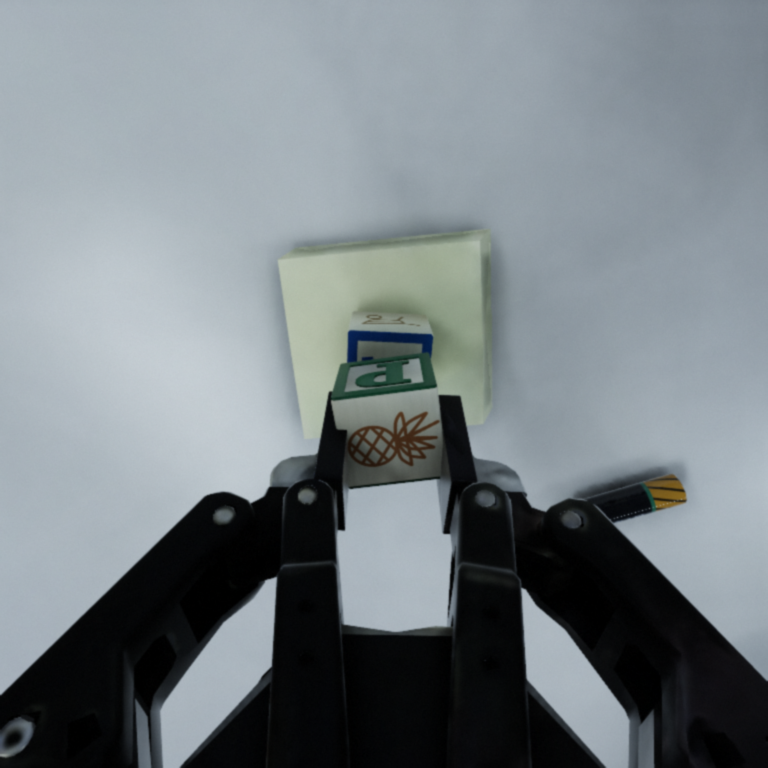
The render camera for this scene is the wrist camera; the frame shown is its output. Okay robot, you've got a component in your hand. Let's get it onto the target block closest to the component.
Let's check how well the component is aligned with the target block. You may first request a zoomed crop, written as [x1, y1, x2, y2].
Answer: [300, 280, 510, 490]
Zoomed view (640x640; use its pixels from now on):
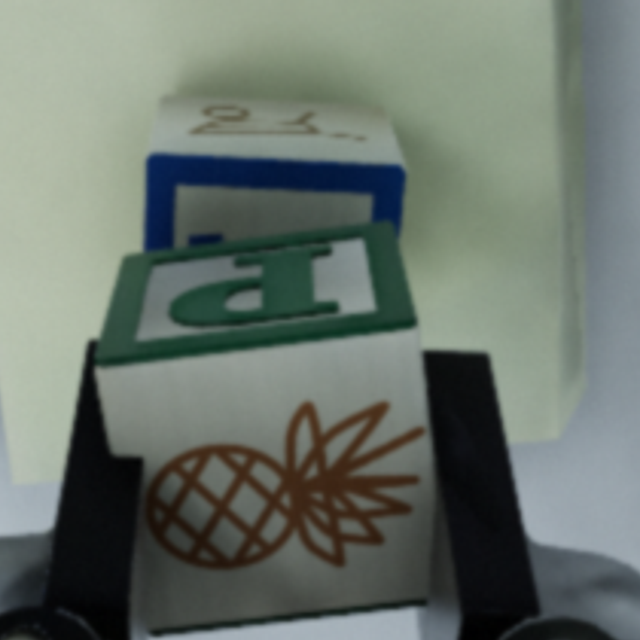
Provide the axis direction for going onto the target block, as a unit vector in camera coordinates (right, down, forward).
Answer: [0.00, -0.37, 0.93]
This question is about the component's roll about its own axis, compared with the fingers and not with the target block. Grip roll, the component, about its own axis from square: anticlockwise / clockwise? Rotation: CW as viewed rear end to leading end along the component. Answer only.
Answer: Anticlockwise
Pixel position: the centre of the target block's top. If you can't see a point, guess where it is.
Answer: x=269, y=282
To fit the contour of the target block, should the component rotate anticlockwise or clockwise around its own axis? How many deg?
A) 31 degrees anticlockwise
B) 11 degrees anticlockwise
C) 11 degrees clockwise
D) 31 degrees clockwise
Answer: C
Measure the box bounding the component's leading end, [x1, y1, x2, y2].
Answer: [121, 218, 421, 495]
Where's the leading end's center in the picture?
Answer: x=275, y=362
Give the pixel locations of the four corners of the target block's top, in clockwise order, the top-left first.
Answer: x=144, y=153, x=407, y=164, x=387, y=404, x=140, y=394
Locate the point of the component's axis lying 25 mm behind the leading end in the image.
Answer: x=276, y=464
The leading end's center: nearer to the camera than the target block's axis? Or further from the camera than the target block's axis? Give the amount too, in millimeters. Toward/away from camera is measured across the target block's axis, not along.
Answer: Further, 5.6 mm
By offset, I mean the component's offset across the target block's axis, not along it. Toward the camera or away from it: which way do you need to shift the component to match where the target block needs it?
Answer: Toward
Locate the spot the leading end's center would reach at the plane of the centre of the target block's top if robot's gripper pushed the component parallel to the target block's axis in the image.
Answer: x=274, y=327
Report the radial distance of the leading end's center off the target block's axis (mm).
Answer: 5.6 mm
